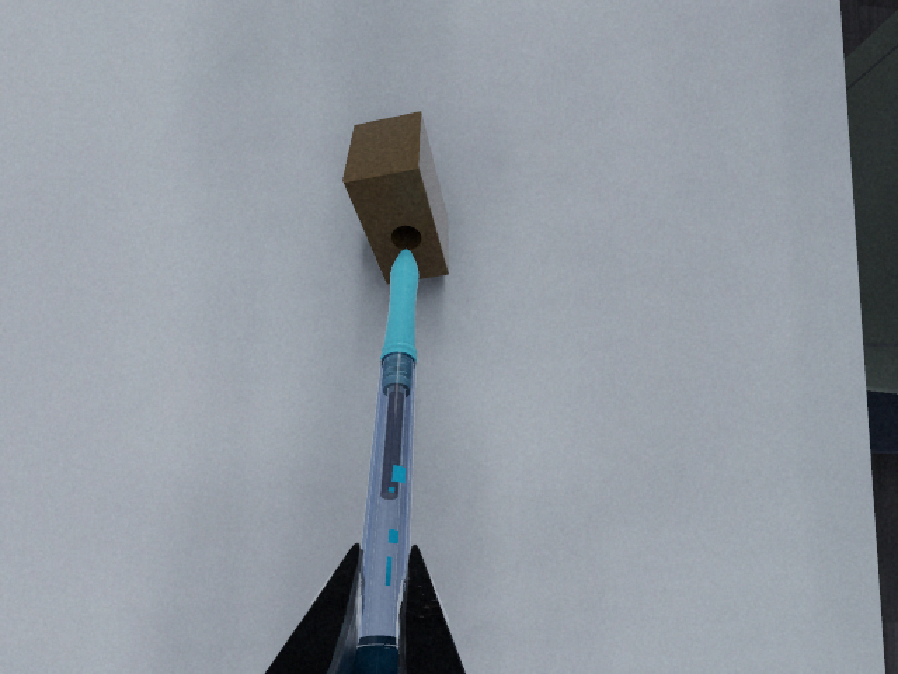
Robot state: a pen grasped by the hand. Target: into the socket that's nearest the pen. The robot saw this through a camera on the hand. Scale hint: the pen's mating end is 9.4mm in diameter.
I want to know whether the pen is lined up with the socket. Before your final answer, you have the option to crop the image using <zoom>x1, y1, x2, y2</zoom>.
<zoom>330, 180, 480, 330</zoom>
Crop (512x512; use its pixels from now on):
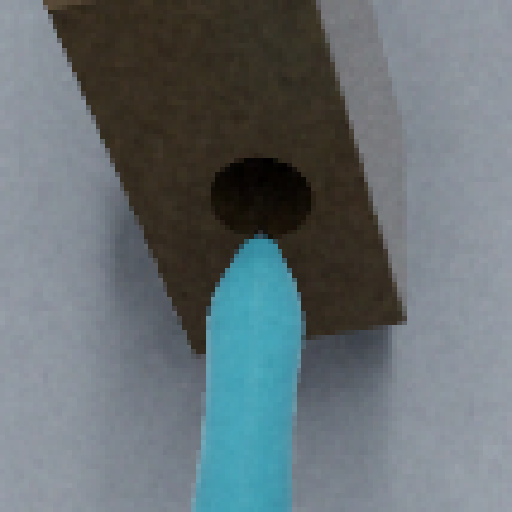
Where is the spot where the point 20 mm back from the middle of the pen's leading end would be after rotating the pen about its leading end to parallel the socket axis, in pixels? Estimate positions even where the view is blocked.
(253, 359)
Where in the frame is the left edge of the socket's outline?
(208, 194)
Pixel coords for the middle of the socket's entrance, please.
(261, 198)
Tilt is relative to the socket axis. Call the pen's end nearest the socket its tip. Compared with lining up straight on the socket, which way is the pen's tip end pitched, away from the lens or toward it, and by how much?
Away from the lens, 4°
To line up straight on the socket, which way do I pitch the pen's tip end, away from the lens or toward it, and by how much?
Toward the lens, 4°
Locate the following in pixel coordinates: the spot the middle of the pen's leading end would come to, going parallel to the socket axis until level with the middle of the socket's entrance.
(264, 184)
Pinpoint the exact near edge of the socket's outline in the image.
(263, 157)
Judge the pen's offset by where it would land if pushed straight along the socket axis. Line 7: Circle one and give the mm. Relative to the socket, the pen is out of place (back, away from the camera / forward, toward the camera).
Forward, toward the camera, 1.9 mm
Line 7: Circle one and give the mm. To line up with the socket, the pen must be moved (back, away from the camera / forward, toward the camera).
Back, away from the camera, 1.9 mm
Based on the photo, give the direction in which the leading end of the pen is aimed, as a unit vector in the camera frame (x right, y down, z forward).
[-0.02, -0.73, 0.68]
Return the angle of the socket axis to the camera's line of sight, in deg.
40
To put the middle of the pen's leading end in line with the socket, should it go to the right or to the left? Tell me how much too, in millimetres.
0.3 mm left
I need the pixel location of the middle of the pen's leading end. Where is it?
(262, 223)
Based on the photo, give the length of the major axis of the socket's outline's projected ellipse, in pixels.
104
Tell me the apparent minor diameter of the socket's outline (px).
81
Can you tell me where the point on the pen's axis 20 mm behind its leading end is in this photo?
(253, 348)
